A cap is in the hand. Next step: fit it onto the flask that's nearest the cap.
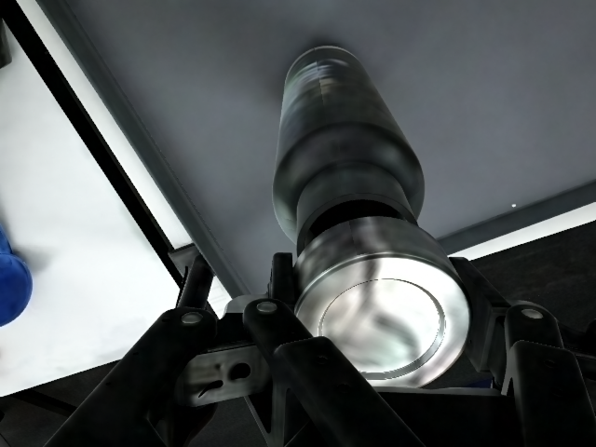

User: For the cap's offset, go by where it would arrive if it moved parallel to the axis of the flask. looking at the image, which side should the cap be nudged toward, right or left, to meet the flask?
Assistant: left
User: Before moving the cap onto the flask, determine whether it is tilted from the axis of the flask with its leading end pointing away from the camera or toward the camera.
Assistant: Away
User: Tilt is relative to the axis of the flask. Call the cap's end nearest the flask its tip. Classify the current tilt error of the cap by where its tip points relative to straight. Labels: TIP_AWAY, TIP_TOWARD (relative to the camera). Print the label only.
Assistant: TIP_AWAY
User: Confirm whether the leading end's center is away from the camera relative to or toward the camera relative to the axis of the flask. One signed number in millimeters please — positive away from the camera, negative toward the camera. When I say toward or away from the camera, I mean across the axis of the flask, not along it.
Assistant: +2
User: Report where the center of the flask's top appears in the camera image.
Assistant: (358, 249)
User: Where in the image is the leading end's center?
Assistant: (369, 288)
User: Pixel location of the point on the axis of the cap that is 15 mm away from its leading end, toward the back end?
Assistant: (377, 315)
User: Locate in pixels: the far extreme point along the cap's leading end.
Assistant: (382, 349)
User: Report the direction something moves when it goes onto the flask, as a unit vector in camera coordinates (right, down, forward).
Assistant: [0.00, -0.49, 0.87]
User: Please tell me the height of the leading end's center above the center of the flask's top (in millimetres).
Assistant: 22
